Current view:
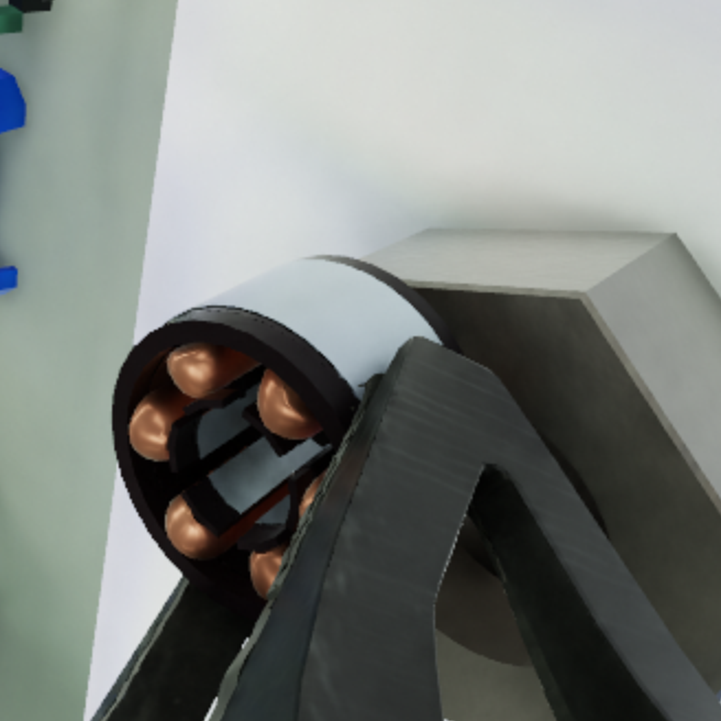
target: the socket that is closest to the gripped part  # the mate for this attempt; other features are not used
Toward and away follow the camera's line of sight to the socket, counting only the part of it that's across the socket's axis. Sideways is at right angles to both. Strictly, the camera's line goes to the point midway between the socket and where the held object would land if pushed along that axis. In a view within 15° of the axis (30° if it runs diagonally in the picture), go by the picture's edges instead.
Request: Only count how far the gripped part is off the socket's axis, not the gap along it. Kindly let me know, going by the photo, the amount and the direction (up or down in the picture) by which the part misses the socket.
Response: Up, 22 mm
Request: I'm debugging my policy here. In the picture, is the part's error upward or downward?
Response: Upward
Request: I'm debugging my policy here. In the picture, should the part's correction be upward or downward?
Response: Downward
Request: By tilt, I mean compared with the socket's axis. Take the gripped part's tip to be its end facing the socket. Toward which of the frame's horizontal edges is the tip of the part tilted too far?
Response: Toward the top edge
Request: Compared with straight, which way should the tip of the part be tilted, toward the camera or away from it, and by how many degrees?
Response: Toward the camera, 5.0°
